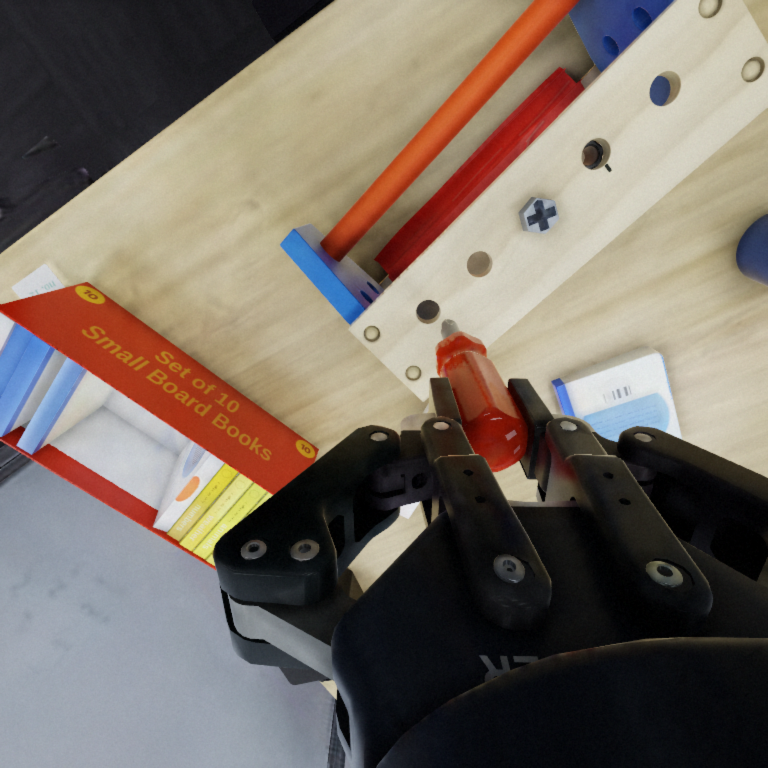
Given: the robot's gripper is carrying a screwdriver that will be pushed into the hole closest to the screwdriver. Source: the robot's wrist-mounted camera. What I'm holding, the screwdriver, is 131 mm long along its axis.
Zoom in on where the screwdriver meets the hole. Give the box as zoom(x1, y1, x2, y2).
zoom(380, 270, 480, 370)
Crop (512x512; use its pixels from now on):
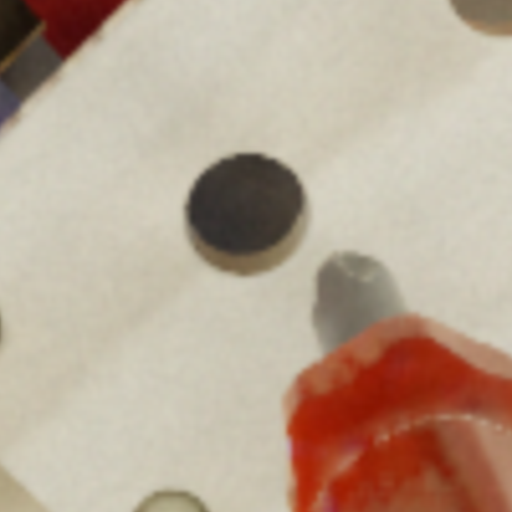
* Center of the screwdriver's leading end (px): [340, 267]
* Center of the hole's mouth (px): [247, 215]
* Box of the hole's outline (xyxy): [185, 154, 309, 275]
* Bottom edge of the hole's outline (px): [244, 275]
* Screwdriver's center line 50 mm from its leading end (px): [401, 427]
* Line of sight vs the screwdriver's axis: 19°
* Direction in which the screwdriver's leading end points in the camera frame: [0.01, -0.44, 0.90]
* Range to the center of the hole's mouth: 27.2 cm
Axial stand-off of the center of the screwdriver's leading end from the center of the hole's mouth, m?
Unclear when looking along the axis: about 0.0050 to 0.0330 m. A side view would settle it.
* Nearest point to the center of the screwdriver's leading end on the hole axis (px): [251, 234]
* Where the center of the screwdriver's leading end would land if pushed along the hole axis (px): [334, 247]
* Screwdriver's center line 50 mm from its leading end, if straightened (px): [385, 405]
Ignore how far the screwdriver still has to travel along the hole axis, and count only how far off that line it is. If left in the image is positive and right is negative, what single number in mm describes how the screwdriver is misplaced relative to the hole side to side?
-10.5 mm
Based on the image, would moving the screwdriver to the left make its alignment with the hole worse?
No
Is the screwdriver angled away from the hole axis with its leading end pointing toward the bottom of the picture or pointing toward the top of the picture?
Up
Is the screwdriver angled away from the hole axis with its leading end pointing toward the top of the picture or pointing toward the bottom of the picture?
Up
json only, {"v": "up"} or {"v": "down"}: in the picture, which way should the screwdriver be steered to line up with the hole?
{"v": "up"}
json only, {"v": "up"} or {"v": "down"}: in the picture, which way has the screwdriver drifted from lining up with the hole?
{"v": "down"}
